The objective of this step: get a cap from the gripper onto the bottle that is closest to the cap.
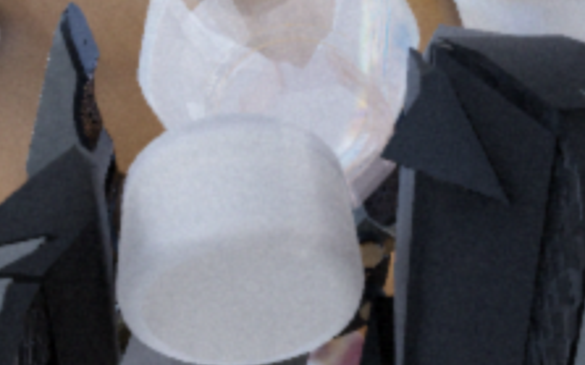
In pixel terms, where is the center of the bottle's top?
(320, 149)
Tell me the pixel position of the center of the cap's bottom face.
(235, 193)
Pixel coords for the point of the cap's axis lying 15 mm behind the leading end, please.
(241, 290)
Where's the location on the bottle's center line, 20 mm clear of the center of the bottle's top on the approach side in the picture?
(346, 225)
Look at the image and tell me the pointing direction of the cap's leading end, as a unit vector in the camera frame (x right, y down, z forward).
[-0.05, -0.61, 0.79]
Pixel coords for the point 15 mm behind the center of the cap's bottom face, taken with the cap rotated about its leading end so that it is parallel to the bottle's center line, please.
(239, 263)
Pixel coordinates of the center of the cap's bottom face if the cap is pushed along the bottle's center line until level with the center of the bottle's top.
(232, 156)
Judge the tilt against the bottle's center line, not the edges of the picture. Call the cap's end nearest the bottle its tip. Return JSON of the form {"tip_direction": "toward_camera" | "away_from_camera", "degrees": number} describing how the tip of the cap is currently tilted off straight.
{"tip_direction": "toward_camera", "degrees": 17}
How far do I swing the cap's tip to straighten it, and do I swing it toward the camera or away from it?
17°, away from the camera
